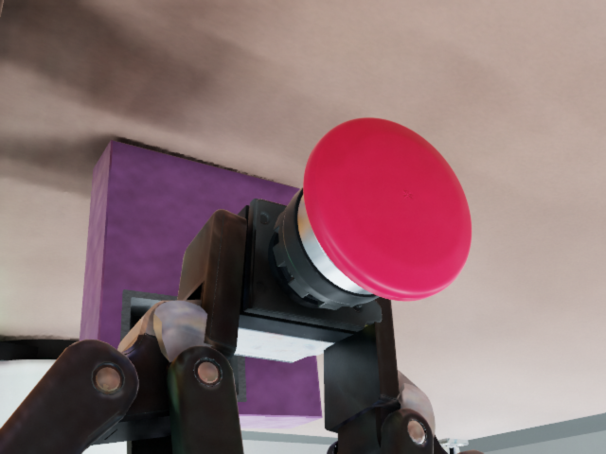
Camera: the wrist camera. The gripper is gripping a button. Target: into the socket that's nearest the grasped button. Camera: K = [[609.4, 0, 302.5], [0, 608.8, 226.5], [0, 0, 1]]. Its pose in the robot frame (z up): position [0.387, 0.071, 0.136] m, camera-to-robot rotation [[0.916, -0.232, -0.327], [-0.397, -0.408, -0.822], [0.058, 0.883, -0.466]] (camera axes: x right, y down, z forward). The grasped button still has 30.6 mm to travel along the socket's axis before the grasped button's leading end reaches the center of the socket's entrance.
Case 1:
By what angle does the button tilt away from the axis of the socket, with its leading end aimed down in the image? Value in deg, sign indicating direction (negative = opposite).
-4
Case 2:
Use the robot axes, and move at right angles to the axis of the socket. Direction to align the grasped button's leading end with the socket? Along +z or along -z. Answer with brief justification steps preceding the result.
Move right ≈ -4.5 mm, along [0.55, -0.83, 0.07]
Move down in the image ≈ 3.7 mm, along [-0.04, 0.06, 1.00]
z: -4.5 × 0.07 + 3.7 × 1.0 = 3.4 mm
Answer: +z
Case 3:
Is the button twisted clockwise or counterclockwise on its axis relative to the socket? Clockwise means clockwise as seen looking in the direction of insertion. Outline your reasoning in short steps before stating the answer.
Across its leading end, its midline runs from (240, 357) to (245, 264)
Matched to the socket, that would run from (244, 357) to (242, 263)
So it's rolled about 5° clockwise
Answer: clockwise
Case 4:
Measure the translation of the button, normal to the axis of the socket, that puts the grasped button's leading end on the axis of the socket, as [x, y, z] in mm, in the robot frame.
[-2.6, 4.0, 3.4]
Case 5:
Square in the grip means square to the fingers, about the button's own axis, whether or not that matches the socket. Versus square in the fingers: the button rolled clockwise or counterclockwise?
counterclockwise
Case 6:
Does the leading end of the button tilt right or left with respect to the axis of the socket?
right
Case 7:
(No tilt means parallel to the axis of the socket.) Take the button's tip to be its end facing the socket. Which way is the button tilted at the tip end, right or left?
Right
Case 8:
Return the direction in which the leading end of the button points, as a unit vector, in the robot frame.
[-0.79, -0.62, -0.06]
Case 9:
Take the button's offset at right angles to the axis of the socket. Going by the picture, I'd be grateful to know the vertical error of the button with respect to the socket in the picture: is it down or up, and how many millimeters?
Up, 3.7 mm
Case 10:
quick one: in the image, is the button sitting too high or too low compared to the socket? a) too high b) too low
a
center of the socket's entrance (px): (185, 346)
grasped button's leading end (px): (243, 309)
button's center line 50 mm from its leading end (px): (329, 249)
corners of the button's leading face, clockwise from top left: (196, 253), (291, 274), (290, 364), (186, 349)
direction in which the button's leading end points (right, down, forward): [-0.48, 0.38, 0.79]
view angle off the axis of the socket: 28 degrees
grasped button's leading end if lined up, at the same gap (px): (228, 317)
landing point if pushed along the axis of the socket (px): (199, 338)
